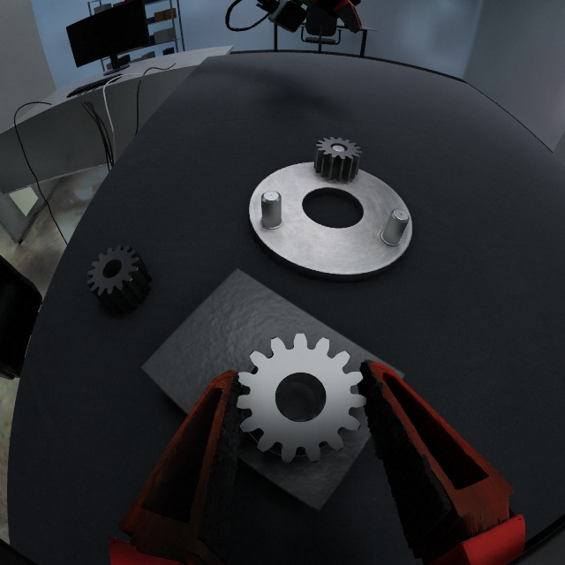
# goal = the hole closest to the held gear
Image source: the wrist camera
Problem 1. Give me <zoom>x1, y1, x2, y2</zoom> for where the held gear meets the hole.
<zoom>170, 270, 400, 500</zoom>
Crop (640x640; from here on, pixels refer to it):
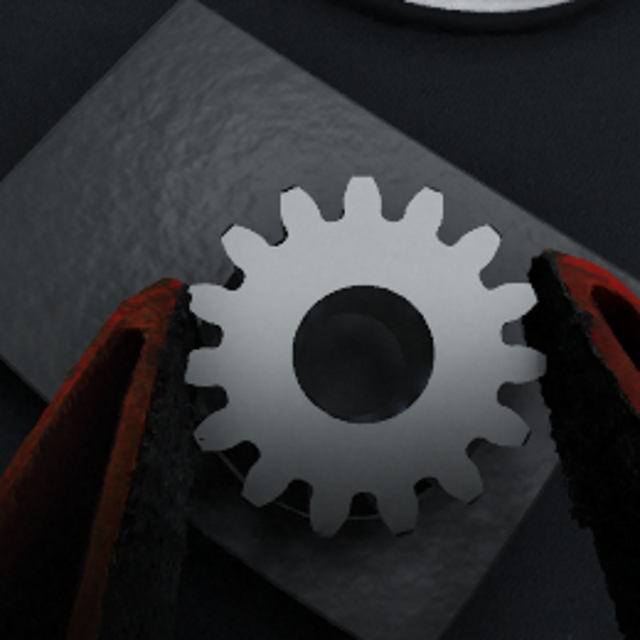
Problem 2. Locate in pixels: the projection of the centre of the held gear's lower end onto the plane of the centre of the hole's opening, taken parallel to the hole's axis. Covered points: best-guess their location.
(347, 371)
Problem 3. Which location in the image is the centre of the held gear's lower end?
(350, 365)
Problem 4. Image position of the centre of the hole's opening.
(346, 370)
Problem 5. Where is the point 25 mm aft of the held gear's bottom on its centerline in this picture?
(363, 354)
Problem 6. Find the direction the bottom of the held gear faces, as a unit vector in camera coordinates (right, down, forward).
[-0.01, 0.46, 0.89]
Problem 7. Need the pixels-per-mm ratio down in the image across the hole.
6.4
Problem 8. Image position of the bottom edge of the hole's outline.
(348, 521)
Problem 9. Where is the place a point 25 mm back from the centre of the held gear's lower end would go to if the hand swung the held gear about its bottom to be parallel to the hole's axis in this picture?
(362, 330)
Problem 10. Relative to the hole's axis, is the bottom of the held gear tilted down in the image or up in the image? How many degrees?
Up, 6°
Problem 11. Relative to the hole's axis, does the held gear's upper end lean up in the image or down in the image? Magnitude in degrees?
Down, 6°
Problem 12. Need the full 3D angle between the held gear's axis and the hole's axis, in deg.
6°
